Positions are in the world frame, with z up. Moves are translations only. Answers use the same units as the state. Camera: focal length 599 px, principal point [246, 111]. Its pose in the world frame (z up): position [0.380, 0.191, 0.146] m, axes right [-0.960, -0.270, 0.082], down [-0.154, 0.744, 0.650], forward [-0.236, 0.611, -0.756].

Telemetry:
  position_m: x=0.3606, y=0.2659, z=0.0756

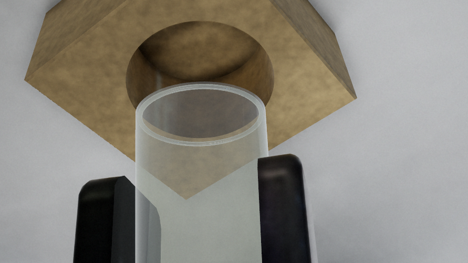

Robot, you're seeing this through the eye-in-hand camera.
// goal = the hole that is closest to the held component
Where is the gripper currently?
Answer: x=0.3606, y=0.2659, z=0.0756
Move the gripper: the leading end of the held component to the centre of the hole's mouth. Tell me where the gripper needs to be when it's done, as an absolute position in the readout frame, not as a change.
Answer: x=0.3612, y=0.2628, z=0.0702
